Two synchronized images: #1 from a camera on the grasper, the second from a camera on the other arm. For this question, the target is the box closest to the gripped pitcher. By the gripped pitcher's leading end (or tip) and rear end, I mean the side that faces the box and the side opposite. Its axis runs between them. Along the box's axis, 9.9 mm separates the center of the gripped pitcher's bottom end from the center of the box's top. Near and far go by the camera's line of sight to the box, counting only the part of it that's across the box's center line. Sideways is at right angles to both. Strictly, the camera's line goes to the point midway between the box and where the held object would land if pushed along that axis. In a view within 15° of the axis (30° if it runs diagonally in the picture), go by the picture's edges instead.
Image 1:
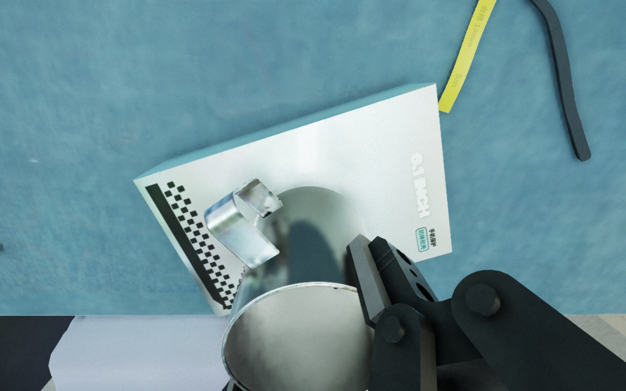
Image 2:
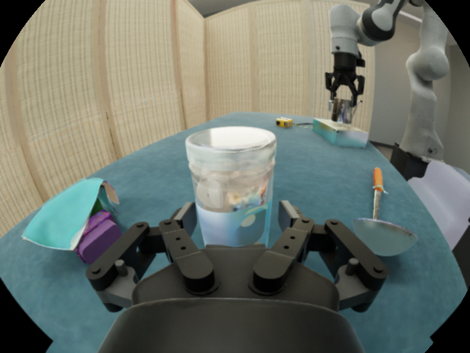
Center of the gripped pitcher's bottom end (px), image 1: (308, 236)
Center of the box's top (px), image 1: (308, 219)
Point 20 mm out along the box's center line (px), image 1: (309, 235)
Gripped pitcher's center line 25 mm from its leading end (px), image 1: (310, 260)
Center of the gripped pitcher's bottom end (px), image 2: (341, 122)
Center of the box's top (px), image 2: (338, 124)
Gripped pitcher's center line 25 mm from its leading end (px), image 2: (342, 114)
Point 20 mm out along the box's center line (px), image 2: (339, 118)
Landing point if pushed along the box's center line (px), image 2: (340, 124)
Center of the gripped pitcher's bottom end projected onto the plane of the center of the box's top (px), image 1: (308, 228)
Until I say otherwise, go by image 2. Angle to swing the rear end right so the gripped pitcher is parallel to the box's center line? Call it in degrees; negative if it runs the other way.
-1
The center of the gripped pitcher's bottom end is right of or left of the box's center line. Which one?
Right
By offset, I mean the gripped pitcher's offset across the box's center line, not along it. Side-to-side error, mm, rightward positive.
6.7 mm
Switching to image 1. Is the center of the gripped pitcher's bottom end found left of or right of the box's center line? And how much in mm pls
0.7 mm left
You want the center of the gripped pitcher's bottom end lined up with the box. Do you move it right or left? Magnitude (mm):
0.7 mm right
